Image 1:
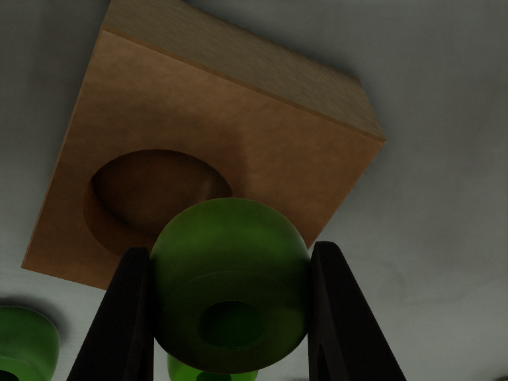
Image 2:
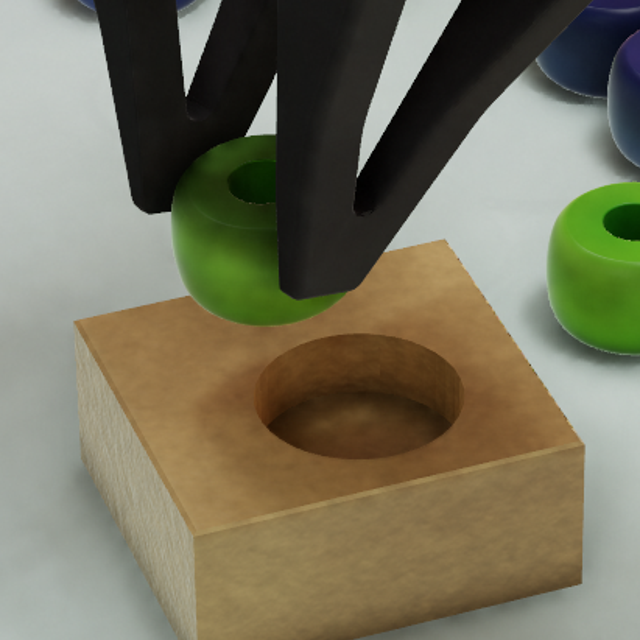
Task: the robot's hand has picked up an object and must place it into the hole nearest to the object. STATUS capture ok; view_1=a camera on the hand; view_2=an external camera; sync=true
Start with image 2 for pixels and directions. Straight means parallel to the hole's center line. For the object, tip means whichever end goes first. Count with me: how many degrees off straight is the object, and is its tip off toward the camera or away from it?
4 degrees, away from the camera.

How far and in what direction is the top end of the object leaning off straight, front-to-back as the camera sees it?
4° toward the camera

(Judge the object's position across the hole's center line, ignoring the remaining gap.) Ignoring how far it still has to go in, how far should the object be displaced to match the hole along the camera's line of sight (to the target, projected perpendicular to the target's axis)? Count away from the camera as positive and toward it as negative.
-7.1 mm

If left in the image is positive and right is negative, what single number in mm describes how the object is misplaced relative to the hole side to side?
+12.9 mm

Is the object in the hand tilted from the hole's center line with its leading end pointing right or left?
right

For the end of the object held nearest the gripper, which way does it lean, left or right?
left

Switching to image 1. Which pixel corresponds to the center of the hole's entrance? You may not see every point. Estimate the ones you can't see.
(160, 212)

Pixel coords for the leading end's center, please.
(229, 251)

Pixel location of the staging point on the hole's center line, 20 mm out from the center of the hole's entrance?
(153, 282)

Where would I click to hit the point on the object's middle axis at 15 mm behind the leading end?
(230, 310)

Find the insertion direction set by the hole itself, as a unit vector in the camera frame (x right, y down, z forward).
[-0.06, -0.61, 0.79]

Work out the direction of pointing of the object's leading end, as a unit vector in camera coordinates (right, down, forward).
[-0.05, -0.55, 0.84]

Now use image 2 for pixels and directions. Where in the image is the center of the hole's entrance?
(358, 395)

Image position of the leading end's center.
(271, 278)

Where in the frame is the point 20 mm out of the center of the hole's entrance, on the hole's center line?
(357, 287)

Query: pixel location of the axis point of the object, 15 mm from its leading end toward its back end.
(264, 199)

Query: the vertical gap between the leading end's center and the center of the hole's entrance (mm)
17.0 mm

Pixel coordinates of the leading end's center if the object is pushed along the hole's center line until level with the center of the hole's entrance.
(273, 369)

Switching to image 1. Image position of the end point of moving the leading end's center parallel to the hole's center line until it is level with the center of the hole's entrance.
(227, 194)
